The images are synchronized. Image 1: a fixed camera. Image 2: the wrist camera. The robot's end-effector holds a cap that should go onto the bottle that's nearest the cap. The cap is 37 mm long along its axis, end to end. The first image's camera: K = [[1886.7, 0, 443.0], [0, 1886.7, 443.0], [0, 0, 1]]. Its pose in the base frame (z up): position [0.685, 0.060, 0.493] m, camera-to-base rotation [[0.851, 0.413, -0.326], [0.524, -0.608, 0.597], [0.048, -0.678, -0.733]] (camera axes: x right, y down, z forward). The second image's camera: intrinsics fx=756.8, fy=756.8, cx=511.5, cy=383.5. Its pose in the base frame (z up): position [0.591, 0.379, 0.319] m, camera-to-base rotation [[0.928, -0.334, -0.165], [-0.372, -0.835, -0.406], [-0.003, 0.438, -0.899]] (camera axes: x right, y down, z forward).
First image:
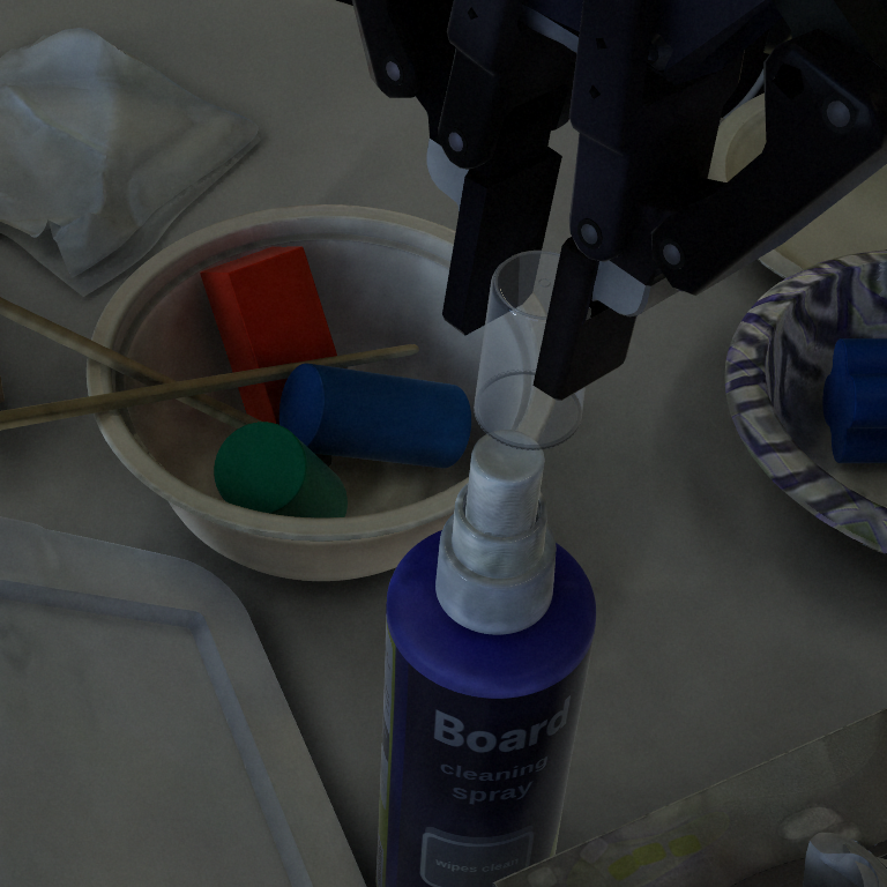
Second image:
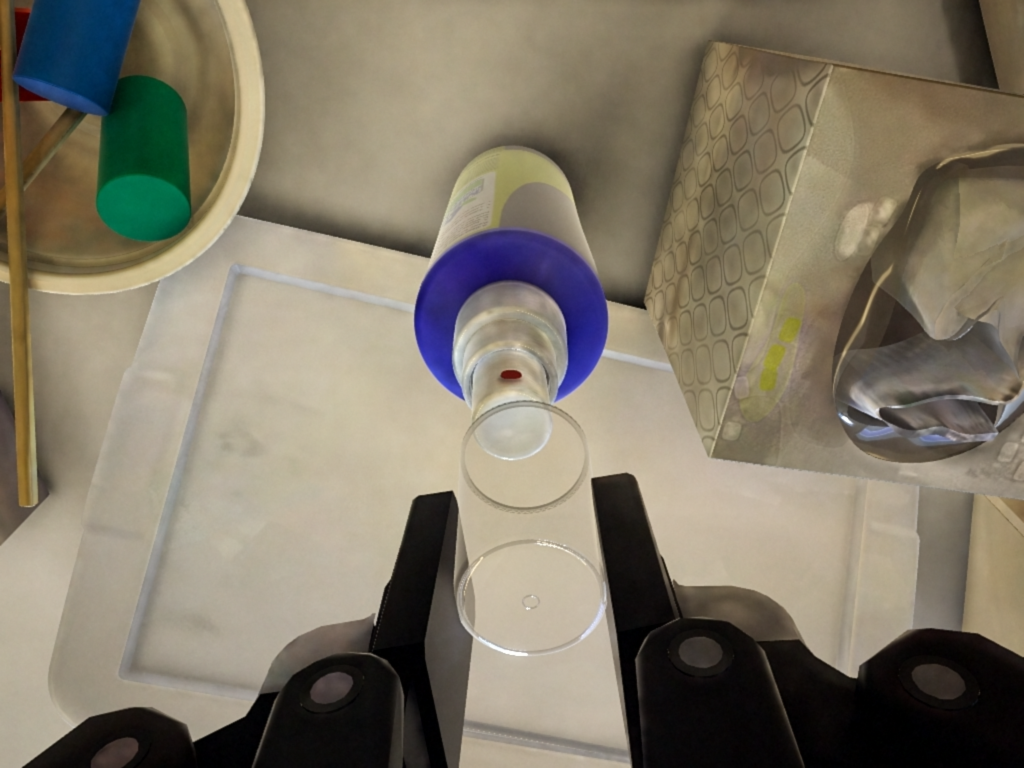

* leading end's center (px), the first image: [527, 410]
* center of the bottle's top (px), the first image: [508, 454]
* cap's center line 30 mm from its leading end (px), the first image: [541, 307]
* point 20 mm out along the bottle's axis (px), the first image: [515, 390]
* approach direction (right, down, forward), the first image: [-0.05, 0.68, 0.73]
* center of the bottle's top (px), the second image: [511, 427]
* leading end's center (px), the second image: [524, 457]
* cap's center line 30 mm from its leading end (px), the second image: [529, 568]
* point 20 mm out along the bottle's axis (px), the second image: [511, 483]
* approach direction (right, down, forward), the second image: [0.00, -0.44, 0.90]
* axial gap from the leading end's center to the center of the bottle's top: 14.8 mm
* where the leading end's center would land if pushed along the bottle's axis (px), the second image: [523, 417]
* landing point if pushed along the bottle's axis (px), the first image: [522, 457]
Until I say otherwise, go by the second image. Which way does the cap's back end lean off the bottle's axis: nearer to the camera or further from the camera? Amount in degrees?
0°
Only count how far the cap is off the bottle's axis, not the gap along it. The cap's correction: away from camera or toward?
Away from the camera.
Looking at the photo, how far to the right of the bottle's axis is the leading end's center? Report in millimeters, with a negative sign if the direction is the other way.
2.3
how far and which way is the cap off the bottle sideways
2.3 mm right
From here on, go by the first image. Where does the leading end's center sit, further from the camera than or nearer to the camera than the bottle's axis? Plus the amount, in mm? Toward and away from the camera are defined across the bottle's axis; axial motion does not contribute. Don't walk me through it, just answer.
nearer, 0.3 mm
